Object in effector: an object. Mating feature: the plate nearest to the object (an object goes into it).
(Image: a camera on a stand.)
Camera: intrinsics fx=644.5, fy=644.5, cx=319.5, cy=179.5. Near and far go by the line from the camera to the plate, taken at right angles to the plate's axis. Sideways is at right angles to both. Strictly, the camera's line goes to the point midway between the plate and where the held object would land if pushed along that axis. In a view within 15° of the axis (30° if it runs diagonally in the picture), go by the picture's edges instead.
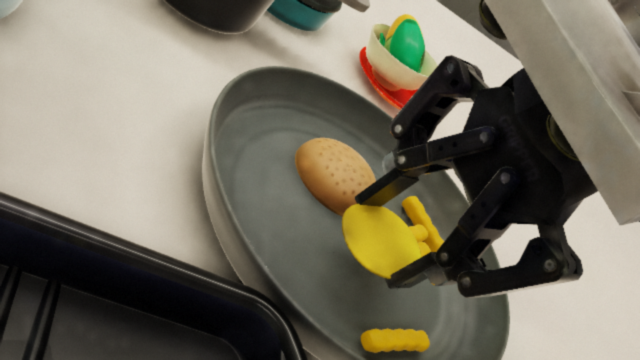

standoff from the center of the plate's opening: 2 mm
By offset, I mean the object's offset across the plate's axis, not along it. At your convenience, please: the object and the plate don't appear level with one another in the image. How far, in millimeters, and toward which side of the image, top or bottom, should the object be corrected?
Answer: Toward the top, 19 mm
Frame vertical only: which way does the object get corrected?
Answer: Toward the top
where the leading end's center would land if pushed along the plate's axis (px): (379,243)
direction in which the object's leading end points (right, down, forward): [-0.64, 0.54, 0.55]
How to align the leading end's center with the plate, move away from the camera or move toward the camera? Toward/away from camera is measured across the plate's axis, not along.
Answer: away
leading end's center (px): (381,241)
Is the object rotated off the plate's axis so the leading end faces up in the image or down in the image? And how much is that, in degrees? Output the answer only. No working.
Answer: up, 3.7°
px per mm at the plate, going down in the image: 1.5
